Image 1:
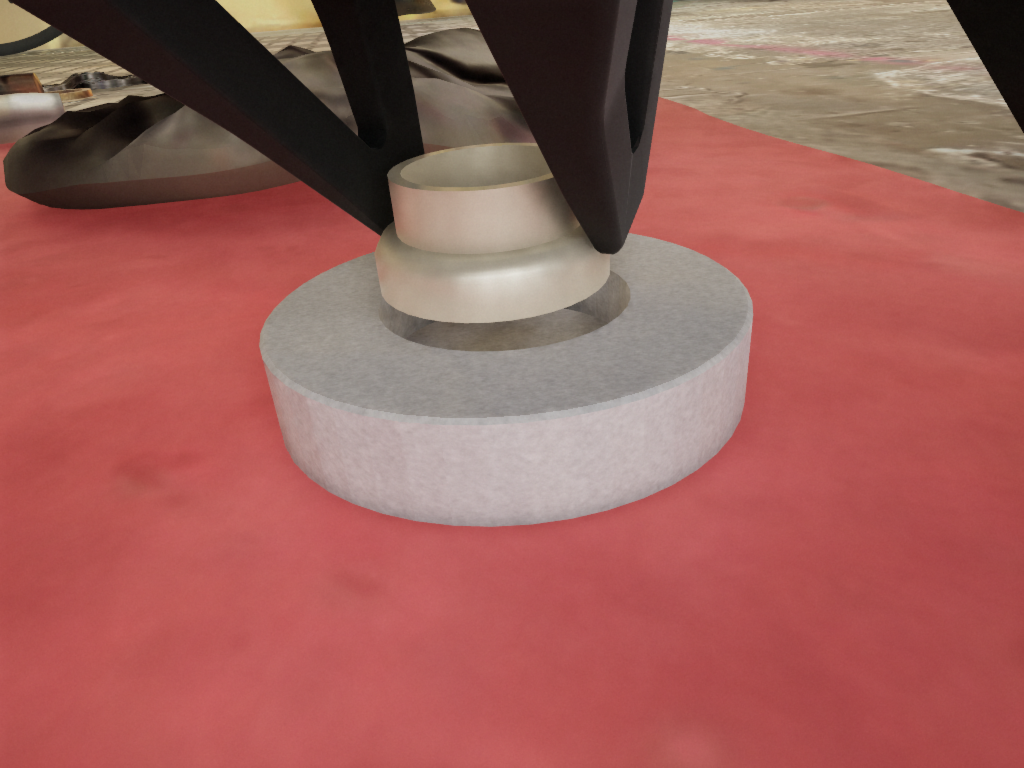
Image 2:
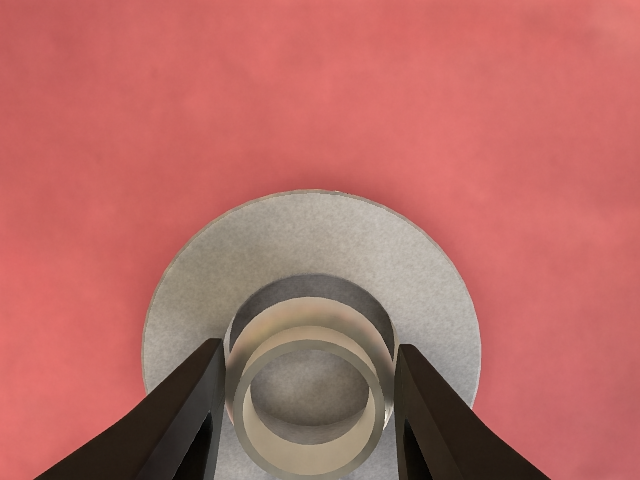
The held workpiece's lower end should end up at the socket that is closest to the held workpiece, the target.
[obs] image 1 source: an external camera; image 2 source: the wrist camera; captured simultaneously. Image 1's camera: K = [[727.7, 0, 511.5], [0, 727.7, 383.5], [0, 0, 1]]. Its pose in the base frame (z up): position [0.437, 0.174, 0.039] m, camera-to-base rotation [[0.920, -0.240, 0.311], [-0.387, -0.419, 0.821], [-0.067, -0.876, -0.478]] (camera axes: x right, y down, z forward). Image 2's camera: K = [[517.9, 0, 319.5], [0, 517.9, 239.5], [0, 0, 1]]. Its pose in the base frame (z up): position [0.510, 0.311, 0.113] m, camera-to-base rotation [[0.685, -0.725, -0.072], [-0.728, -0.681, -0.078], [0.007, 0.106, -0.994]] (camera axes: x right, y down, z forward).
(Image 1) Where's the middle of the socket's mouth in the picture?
[504, 295]
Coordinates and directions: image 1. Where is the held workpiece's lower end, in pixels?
[494, 274]
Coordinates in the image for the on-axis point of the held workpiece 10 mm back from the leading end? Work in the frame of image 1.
[489, 215]
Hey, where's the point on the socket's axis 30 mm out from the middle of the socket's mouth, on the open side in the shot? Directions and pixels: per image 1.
[489, 111]
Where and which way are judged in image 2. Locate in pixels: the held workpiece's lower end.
[310, 377]
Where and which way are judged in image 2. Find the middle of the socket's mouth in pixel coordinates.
[311, 361]
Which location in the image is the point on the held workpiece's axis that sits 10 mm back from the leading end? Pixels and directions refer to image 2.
[309, 395]
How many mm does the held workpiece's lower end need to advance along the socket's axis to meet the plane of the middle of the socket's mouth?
4.7 mm
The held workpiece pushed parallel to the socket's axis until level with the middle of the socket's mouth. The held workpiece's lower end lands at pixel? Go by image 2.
[310, 370]
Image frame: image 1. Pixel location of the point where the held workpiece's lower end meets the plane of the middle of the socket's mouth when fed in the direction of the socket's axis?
[497, 300]
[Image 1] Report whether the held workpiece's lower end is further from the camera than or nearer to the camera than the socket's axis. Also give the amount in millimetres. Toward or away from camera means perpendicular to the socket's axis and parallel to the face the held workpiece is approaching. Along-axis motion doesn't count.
1.8 mm nearer
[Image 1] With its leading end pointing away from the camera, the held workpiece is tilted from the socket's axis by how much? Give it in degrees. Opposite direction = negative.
1.1
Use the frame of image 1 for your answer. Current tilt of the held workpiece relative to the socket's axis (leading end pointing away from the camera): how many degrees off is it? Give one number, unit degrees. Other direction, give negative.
1.1
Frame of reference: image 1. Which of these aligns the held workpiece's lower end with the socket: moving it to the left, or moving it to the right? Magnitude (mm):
1.2 mm right
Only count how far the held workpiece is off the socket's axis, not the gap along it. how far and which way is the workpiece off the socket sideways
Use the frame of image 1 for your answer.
1.2 mm left
